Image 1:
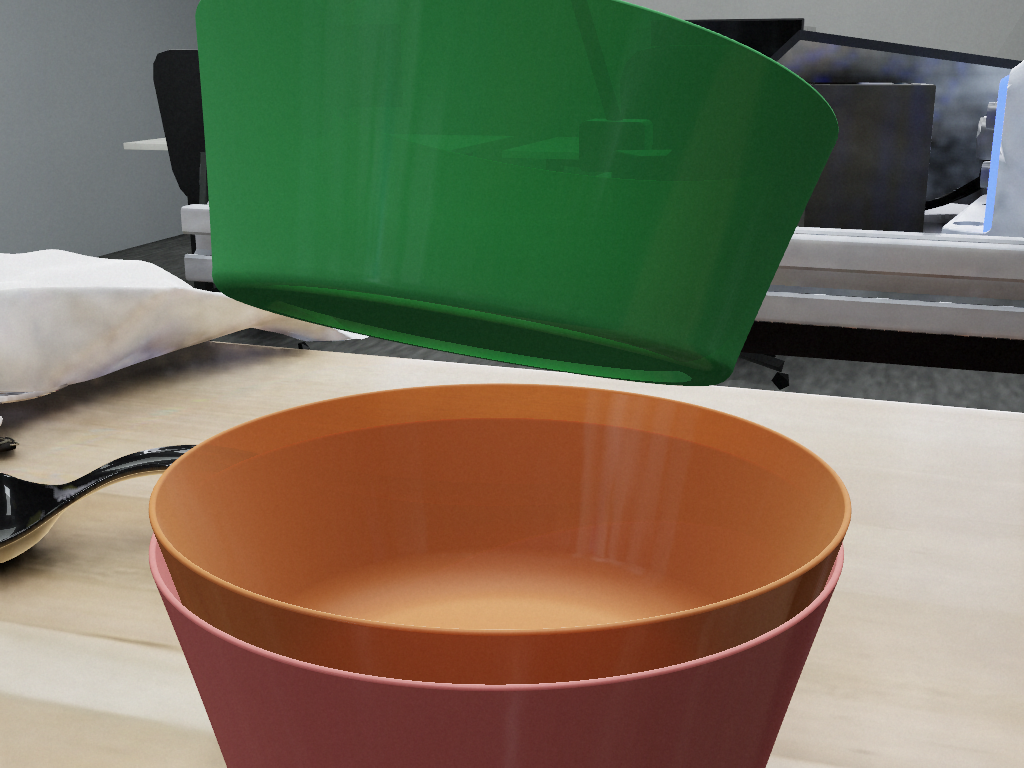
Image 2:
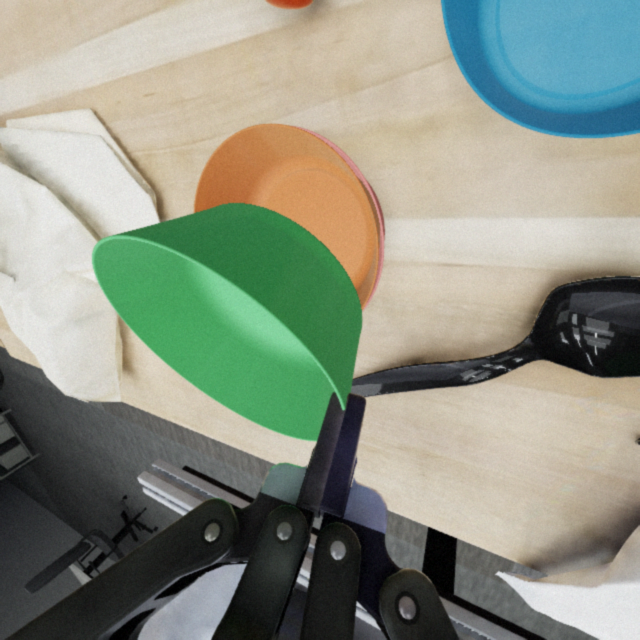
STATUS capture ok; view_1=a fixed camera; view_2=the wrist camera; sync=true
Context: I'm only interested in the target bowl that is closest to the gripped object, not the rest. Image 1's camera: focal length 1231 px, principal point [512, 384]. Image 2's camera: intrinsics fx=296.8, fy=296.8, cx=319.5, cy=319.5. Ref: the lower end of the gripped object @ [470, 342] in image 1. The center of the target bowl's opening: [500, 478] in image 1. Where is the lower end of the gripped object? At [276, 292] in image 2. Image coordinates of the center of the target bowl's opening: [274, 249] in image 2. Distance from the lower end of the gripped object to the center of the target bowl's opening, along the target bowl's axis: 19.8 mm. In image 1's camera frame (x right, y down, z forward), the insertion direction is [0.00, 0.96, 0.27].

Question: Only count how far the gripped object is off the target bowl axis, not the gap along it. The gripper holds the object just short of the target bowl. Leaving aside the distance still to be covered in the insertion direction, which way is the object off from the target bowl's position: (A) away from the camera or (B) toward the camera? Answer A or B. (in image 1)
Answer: A

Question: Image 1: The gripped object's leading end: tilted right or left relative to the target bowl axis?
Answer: left

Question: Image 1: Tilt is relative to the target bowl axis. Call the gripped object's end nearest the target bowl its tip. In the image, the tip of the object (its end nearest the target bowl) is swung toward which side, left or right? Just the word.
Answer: left

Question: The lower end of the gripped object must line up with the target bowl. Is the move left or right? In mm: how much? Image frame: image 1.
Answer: 5.5 mm right

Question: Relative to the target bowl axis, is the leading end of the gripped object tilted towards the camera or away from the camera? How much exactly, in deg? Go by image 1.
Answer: 18.0° towards

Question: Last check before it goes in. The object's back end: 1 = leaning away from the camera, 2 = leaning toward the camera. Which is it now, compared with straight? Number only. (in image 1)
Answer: 1

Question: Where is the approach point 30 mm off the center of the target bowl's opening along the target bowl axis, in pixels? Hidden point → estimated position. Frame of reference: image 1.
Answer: [501, 312]

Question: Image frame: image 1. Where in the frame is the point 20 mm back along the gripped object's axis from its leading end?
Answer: [489, 238]

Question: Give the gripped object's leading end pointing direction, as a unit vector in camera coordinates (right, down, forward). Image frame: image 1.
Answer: [-0.18, 0.98, -0.04]

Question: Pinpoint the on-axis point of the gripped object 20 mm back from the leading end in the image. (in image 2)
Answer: [254, 318]

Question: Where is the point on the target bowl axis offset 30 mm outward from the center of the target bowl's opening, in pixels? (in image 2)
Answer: [240, 263]

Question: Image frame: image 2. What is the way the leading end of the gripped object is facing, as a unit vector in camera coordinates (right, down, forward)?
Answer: [0.45, -0.68, 0.58]

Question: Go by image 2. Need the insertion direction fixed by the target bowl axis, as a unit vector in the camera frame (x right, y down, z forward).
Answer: [0.43, -0.40, 0.81]

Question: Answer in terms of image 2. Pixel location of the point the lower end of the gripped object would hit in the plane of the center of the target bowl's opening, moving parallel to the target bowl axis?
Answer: [295, 280]

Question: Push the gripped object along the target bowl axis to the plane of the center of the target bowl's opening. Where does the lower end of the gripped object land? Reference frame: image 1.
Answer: [471, 442]
